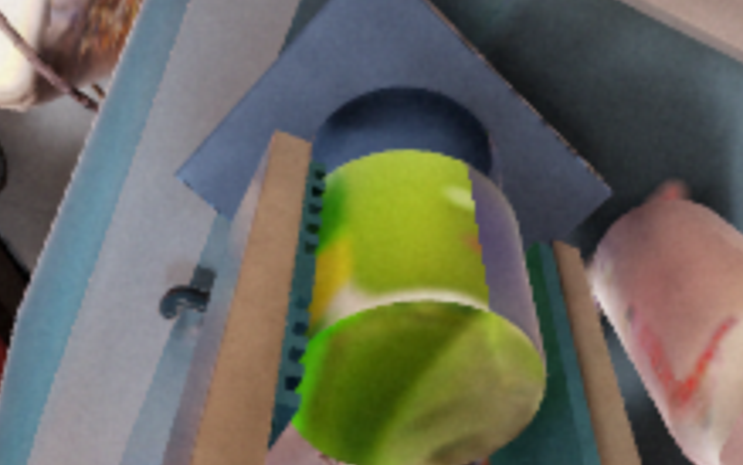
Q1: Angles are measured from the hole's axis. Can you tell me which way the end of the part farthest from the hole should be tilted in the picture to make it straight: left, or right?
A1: Left
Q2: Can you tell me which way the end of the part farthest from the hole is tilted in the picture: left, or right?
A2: Right
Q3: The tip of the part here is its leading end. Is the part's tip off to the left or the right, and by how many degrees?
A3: The left, 2°
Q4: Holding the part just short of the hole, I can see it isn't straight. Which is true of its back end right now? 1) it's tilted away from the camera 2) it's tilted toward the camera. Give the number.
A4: 1
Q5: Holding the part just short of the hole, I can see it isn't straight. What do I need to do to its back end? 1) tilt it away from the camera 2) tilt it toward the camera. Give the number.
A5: 2
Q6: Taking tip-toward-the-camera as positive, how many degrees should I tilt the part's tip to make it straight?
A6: -16 degrees
